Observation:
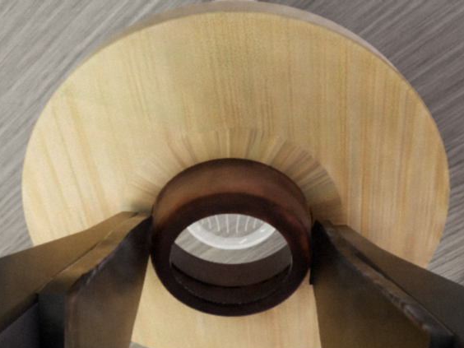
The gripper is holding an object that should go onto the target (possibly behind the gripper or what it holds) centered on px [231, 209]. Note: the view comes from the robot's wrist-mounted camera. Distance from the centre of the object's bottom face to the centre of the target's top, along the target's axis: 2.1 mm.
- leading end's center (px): [230, 205]
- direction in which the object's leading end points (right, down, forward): [0.04, -0.55, 0.84]
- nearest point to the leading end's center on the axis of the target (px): [231, 213]
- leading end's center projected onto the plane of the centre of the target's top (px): [231, 201]
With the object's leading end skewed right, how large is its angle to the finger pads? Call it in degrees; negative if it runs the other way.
-0.2
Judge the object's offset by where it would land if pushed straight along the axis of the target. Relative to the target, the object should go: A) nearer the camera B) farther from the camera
B
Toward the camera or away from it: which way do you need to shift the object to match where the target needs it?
Away
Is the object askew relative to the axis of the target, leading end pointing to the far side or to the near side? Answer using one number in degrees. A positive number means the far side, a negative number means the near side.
-0.3
